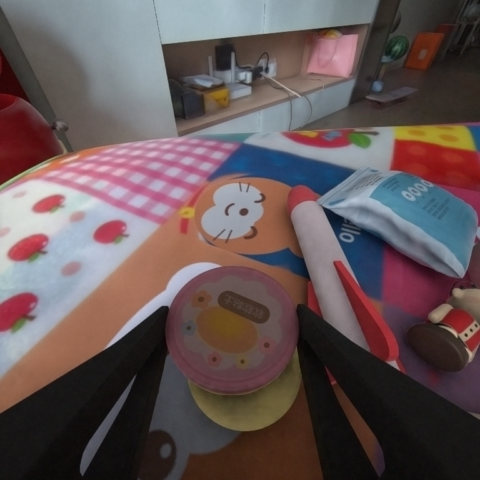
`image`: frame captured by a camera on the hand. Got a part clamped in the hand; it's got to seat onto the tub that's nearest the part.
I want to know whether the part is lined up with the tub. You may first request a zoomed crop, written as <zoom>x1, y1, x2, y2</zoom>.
<zoom>160, 200, 410, 450</zoom>
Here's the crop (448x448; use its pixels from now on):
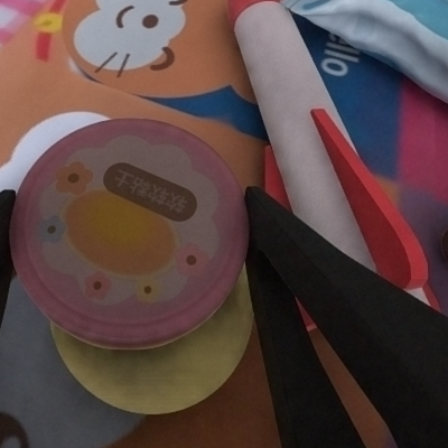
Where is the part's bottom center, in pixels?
(130, 223)
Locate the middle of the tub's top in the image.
(150, 285)
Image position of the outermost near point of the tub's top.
(152, 415)
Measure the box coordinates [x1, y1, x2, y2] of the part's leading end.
[17, 135, 241, 351]
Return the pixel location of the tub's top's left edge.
(48, 285)
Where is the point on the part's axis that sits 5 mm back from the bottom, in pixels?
(130, 213)
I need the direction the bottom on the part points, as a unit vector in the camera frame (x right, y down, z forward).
[-0.01, 0.72, 0.69]
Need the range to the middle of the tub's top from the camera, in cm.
12.2 cm
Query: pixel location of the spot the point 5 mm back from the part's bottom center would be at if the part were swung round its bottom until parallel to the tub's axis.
(130, 214)
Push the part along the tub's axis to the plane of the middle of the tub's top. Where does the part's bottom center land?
(131, 239)
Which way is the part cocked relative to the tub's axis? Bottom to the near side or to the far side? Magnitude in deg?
Near side, 1 deg
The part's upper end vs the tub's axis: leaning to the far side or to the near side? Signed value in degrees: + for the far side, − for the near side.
1
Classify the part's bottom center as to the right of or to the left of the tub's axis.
Left
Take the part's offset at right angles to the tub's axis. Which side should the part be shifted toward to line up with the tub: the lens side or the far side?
the lens side
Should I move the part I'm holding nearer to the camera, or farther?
I should move it nearer.
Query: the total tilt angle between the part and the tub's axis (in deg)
1 deg
